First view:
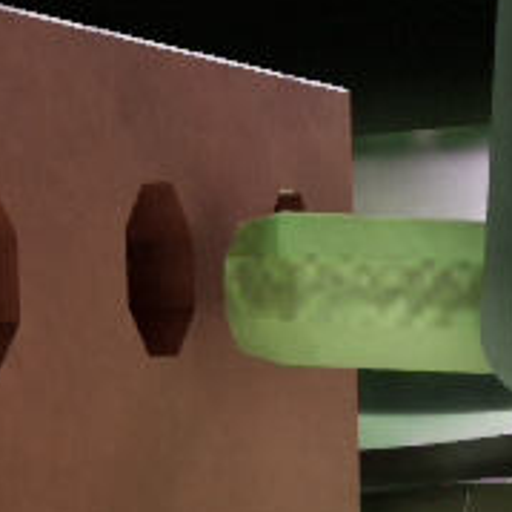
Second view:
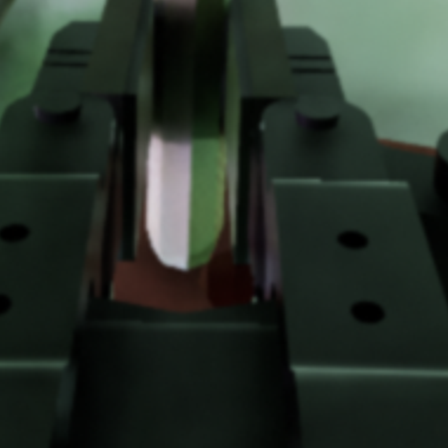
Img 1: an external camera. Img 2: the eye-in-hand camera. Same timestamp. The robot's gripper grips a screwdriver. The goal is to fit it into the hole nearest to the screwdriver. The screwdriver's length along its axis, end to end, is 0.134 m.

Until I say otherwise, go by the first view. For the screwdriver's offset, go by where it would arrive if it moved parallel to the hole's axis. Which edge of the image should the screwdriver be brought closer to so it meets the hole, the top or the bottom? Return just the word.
top
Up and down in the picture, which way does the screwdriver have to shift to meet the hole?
Up
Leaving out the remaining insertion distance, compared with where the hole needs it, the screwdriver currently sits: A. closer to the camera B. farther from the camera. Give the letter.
B
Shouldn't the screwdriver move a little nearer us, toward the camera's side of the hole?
Yes
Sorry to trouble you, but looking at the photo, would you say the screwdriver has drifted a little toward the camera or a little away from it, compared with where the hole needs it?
away
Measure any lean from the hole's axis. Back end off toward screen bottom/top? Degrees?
Toward screen bottom, 2°
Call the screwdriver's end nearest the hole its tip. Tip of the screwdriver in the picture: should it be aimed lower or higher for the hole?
lower
